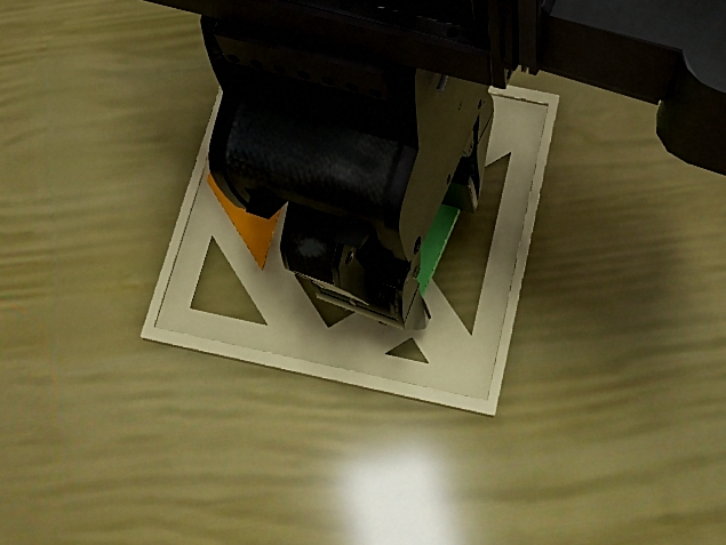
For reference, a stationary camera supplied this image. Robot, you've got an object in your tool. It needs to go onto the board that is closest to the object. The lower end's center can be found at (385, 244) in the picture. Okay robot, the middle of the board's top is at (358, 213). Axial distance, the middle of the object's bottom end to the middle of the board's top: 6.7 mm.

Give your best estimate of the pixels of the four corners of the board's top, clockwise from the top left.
(243, 45), (548, 105), (487, 401), (154, 328)

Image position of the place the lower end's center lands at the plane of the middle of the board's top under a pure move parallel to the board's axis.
(385, 251)

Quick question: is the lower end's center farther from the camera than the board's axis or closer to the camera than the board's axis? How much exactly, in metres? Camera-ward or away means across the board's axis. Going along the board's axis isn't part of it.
closer, 0.0162 m

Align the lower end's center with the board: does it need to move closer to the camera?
no

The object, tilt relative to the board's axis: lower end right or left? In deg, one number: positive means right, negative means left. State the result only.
10

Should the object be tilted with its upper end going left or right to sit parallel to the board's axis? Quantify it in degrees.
right, 10°

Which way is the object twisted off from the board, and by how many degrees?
Clockwise, 9°

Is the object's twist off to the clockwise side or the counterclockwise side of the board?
clockwise

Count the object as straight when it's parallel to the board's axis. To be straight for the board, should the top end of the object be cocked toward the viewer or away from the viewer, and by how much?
Toward the viewer, 6°

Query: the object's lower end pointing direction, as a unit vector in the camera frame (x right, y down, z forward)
[0.18, 0.38, 0.91]
